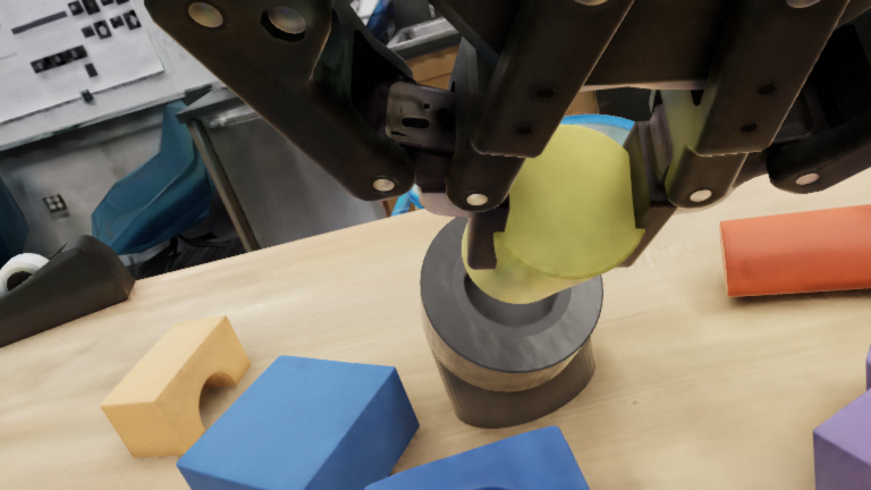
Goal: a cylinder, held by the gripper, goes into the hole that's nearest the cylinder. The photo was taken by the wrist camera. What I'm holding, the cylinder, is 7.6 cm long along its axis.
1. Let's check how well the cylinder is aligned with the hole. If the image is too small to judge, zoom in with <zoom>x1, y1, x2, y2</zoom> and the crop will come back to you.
<zoom>270, 0, 710, 440</zoom>
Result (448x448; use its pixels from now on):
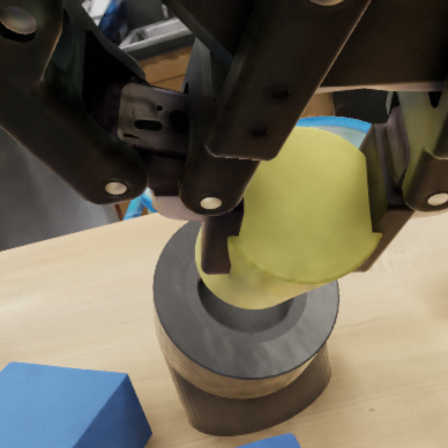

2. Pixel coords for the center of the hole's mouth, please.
(246, 287)

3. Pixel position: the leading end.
(251, 254)

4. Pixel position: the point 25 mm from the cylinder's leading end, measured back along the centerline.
(264, 241)

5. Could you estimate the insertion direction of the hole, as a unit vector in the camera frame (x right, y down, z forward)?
[-0.01, 0.42, 0.91]

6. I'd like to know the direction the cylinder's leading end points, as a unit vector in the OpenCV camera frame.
[-0.03, 0.18, 0.98]

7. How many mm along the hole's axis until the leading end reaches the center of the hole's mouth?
45.2 mm

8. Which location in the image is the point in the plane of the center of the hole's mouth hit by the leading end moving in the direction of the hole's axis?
(236, 301)

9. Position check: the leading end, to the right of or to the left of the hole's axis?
Left

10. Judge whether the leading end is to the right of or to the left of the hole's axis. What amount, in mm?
1.9 mm left

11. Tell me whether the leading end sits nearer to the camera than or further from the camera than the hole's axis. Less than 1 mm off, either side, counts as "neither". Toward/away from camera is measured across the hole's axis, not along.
Nearer

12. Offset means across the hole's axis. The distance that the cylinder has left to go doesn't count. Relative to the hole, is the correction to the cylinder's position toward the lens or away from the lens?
Away from the lens

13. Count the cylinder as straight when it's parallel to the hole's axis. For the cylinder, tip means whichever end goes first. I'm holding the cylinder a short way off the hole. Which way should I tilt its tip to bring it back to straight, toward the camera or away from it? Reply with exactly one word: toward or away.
toward

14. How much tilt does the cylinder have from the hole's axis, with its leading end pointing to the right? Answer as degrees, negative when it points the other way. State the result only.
-6
